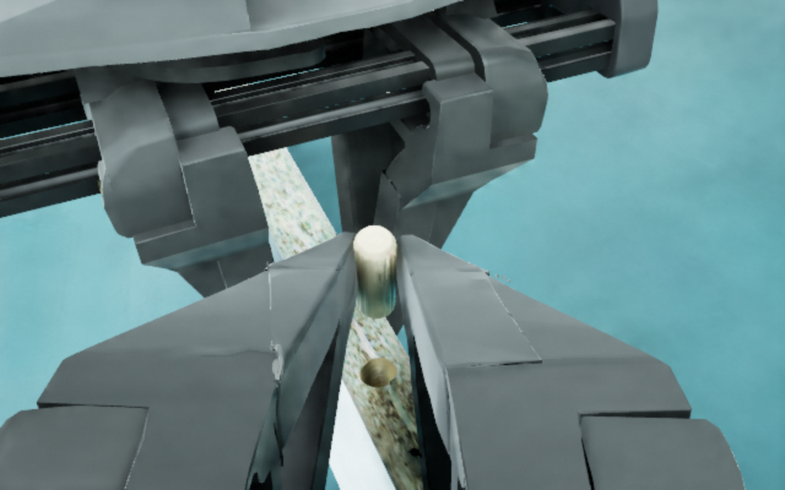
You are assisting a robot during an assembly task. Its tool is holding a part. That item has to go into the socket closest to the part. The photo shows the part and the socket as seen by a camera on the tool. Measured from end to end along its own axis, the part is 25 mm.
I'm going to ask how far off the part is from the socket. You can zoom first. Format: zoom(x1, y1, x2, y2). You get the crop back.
zoom(280, 130, 540, 390)
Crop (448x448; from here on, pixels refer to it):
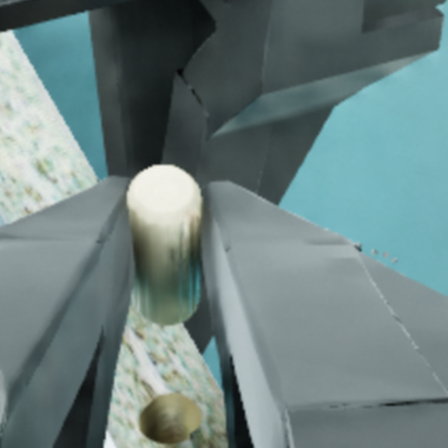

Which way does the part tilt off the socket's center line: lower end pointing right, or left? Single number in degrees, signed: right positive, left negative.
-1

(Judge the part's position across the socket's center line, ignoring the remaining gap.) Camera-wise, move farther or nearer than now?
Nearer

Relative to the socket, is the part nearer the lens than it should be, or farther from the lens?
Farther

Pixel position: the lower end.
(165, 304)

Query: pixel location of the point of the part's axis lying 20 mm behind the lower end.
(164, 211)

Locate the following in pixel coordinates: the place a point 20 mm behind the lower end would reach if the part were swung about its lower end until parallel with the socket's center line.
(160, 175)

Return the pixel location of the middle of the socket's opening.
(170, 418)

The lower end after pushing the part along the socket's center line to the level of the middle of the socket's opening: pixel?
(169, 392)

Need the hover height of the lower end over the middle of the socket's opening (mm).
15.3 mm

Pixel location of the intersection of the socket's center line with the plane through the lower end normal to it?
(166, 330)

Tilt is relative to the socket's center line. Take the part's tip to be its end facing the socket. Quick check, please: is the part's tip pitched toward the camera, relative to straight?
No

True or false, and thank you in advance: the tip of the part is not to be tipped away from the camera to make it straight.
True

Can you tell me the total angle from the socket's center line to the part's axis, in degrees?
15°
